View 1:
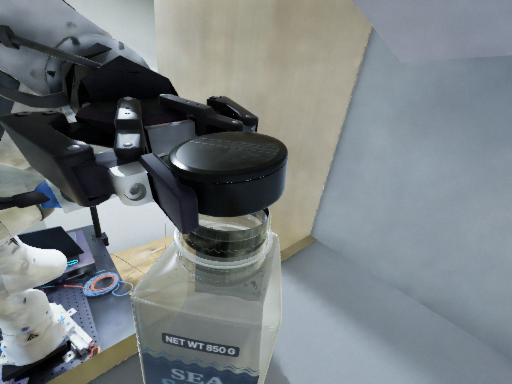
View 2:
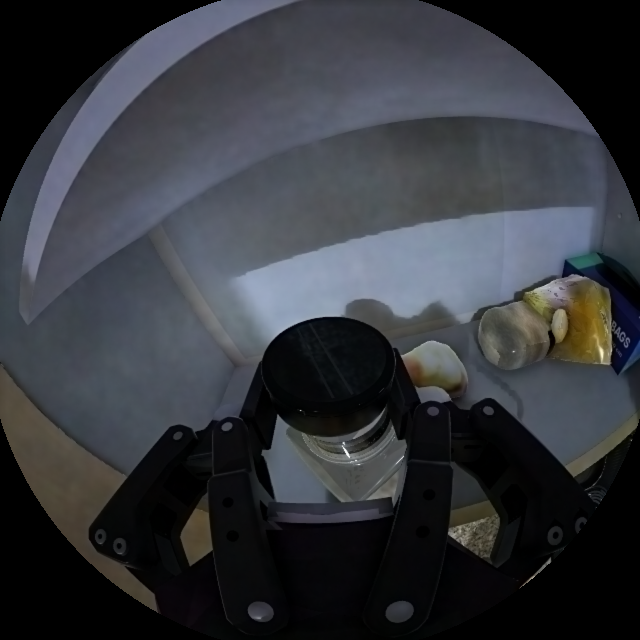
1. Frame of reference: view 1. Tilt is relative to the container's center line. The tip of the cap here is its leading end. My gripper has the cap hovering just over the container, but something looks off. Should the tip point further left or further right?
Further left.
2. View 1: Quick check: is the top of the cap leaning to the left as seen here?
Yes.
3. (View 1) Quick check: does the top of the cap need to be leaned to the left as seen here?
No.
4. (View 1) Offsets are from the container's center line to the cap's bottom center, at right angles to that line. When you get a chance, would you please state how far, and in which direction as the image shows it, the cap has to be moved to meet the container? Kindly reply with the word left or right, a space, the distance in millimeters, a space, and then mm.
left 1.4 mm
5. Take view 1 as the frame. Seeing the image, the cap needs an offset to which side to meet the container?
The left
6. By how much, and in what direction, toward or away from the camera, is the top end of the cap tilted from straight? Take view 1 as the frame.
10° toward the camera
